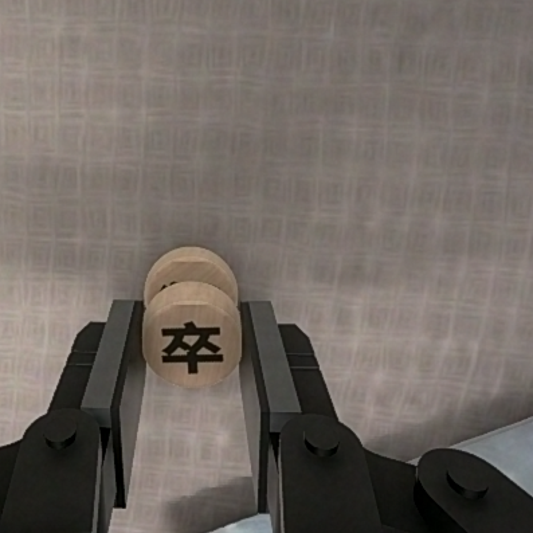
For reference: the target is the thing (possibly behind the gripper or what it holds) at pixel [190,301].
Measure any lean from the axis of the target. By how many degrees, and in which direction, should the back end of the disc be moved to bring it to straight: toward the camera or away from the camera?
8°, toward the camera
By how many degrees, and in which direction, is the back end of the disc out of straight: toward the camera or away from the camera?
8°, away from the camera
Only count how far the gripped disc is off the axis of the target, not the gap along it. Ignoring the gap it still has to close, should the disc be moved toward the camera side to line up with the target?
Yes
